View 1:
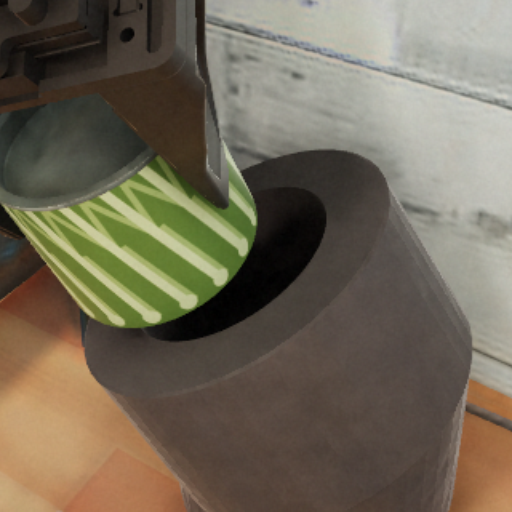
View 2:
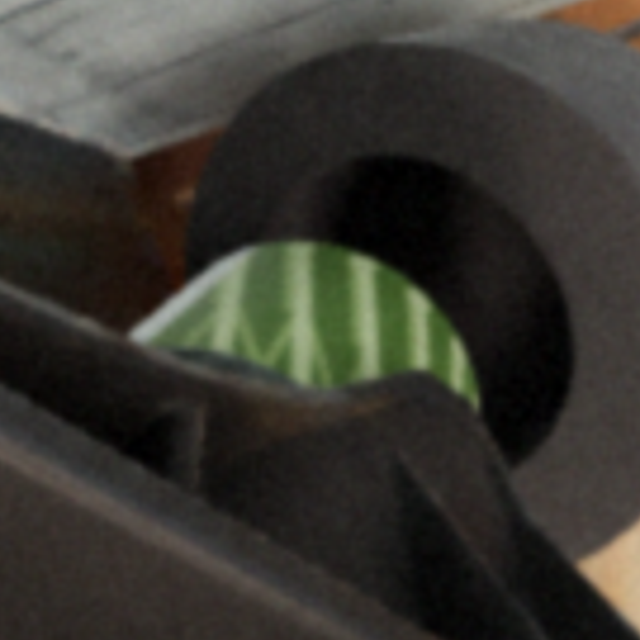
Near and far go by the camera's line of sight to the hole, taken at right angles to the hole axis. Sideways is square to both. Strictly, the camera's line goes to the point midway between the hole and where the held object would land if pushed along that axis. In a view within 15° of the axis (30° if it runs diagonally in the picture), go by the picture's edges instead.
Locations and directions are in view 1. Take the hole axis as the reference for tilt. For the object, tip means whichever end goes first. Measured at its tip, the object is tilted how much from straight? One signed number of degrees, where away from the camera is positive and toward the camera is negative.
+16.5°

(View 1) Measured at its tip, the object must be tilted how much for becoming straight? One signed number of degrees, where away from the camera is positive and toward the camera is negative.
-16.5°

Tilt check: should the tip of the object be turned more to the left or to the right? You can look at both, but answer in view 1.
right

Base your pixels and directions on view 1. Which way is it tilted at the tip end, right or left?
left

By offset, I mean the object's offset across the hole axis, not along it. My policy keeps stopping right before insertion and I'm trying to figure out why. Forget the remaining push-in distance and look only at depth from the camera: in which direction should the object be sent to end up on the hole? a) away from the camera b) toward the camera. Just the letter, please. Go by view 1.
b

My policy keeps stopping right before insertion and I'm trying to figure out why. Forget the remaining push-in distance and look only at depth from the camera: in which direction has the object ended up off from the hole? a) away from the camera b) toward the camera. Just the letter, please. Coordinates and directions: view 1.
a

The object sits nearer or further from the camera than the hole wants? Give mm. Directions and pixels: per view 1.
Further, 9.2 mm.

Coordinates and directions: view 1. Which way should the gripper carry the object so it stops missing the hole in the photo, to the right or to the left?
It should carry it to the right.

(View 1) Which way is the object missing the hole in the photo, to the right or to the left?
It's missing it to the left.

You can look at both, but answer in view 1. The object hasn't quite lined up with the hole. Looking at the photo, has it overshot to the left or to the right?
It has overshot to the left.
